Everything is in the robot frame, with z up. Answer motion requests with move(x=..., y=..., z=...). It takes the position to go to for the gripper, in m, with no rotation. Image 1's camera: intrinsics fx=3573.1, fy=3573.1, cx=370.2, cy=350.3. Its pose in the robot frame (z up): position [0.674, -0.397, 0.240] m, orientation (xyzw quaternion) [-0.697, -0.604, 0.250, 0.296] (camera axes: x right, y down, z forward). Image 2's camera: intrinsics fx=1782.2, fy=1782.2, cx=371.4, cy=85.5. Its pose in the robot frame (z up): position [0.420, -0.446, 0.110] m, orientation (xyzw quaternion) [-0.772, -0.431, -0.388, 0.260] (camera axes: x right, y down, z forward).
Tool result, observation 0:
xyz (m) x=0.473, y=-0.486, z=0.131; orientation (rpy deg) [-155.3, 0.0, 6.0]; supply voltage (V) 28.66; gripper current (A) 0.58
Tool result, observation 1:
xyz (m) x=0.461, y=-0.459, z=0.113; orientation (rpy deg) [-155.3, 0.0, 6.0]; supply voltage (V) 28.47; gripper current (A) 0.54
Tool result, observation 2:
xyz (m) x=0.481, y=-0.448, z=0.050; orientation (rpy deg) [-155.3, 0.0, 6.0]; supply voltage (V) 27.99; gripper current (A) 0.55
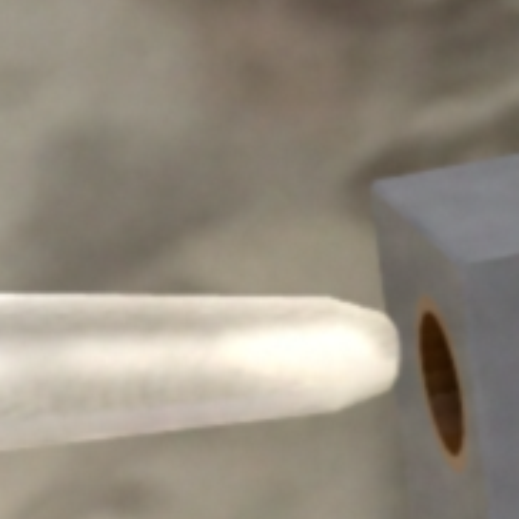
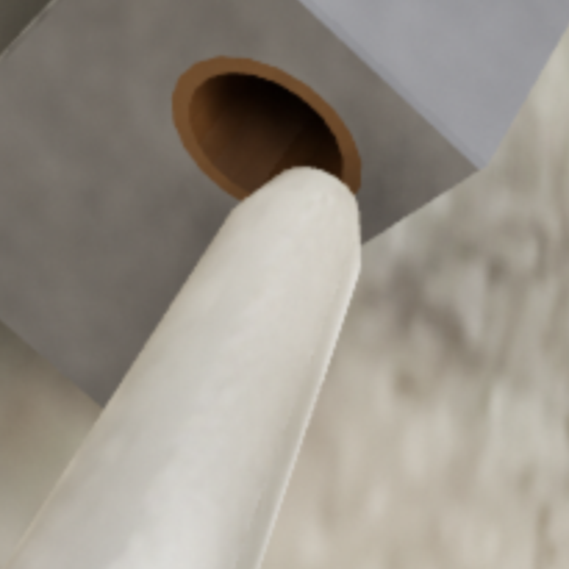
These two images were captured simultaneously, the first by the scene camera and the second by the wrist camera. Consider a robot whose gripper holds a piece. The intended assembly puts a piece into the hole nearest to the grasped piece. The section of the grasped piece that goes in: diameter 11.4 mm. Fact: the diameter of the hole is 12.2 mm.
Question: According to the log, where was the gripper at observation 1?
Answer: x=0.461, y=-0.459, z=0.113
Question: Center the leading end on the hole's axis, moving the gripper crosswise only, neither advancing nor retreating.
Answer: move(x=0.480, y=-0.448, z=0.044)
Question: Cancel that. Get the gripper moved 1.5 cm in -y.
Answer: move(x=0.481, y=-0.463, z=0.050)
